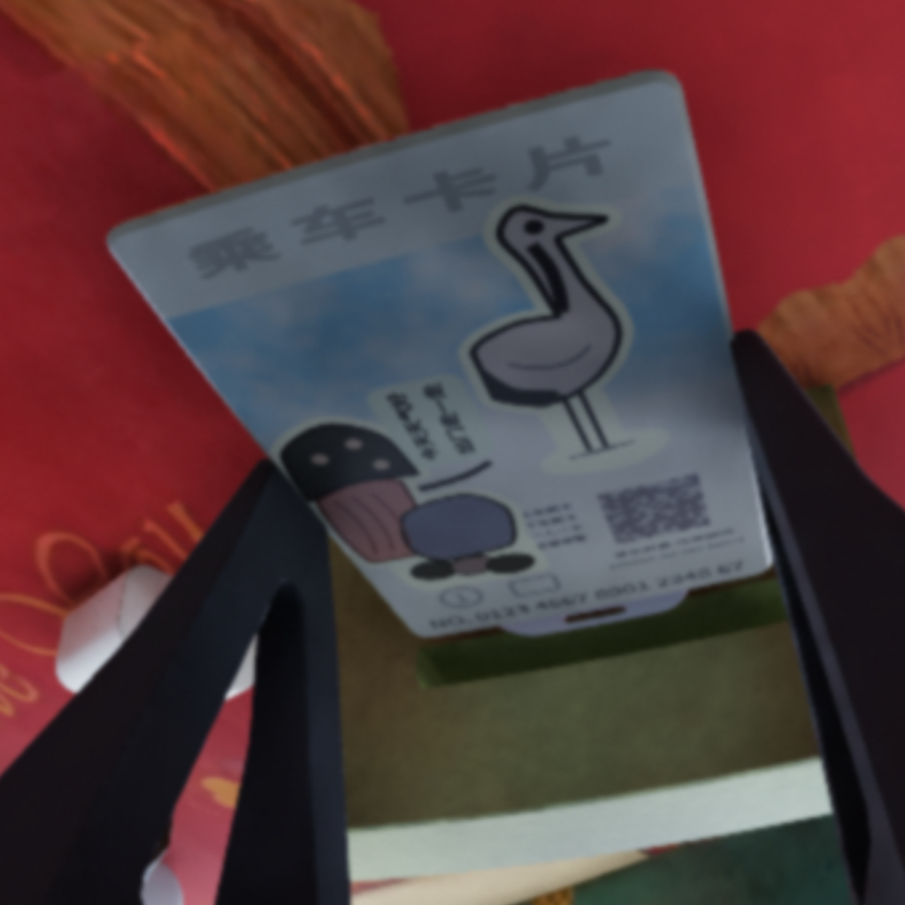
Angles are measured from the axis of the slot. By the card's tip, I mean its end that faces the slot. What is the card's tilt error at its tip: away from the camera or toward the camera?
The tip is off by 1.7° away from the camera.

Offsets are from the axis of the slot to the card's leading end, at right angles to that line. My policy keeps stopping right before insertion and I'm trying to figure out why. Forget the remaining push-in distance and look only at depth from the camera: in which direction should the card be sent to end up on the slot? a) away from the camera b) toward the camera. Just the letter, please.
b
